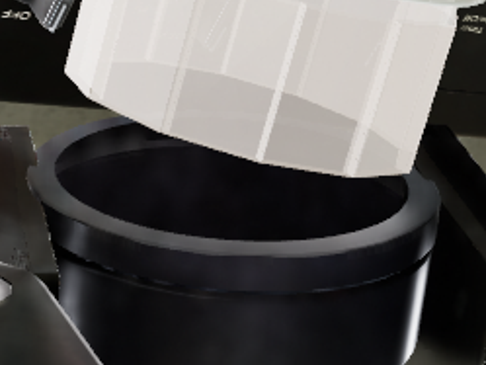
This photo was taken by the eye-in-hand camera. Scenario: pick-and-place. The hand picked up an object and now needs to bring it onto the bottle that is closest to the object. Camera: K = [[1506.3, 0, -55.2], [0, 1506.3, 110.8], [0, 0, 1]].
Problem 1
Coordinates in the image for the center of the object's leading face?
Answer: (228, 171)

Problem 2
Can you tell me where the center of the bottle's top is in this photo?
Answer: (238, 112)

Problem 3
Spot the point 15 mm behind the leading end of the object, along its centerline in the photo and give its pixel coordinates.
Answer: (220, 305)

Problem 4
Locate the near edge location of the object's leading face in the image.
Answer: (211, 252)

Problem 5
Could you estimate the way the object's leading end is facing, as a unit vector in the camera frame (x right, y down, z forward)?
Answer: [0.00, -0.95, -0.32]

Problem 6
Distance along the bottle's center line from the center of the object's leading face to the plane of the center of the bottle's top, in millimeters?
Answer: 6.4 mm

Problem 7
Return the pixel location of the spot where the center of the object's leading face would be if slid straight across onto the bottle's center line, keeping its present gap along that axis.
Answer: (221, 171)

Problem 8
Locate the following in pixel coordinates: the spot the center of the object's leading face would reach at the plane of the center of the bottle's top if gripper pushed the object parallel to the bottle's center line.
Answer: (245, 112)

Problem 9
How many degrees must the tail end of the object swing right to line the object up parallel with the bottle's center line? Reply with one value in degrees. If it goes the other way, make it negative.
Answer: -11

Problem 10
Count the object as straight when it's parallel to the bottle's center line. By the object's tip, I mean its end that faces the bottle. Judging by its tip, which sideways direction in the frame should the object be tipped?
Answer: Right

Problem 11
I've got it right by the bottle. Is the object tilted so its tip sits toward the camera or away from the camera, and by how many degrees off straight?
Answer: Tip toward the camera, 6°

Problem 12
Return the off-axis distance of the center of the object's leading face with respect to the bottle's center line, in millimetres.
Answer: 0.9 mm
